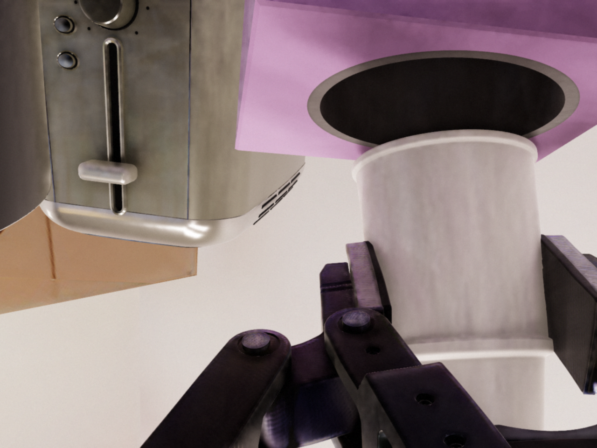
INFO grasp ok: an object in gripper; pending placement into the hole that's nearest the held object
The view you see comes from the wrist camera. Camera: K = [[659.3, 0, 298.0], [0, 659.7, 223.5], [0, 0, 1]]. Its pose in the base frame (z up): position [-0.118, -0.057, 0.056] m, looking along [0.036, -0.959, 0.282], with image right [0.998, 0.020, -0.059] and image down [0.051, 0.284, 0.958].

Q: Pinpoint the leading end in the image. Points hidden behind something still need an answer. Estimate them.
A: (441, 161)
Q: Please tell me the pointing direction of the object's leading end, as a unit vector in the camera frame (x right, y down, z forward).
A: [-0.04, -0.97, 0.24]
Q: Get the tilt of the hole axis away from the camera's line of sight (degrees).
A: 67.5°
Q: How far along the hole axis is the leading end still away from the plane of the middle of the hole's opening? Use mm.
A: 3 mm
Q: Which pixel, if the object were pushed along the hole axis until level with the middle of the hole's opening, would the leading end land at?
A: (441, 148)
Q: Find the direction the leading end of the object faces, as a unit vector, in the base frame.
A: [-0.08, -0.51, -0.86]
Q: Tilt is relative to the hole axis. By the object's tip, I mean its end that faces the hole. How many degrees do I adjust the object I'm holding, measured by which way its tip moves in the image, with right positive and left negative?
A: 5.0°
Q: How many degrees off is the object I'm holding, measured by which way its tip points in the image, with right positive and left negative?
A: -5.0°
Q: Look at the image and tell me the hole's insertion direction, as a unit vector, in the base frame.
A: [0.00, -0.49, -0.87]
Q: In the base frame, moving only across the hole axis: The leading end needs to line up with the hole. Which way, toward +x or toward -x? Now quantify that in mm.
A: -x, 7 mm
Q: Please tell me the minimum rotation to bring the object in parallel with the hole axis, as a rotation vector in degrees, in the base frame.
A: [1, -4, 2]
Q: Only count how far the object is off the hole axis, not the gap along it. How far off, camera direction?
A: 25 mm too far from the camera.
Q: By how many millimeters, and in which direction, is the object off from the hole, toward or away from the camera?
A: 25 mm away from the camera
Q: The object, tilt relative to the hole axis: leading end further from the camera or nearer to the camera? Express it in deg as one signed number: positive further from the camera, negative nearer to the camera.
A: 0.2
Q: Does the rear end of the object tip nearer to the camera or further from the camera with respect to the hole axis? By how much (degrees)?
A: nearer, 0.2°
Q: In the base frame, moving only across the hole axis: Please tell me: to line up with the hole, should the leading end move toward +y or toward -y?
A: +y
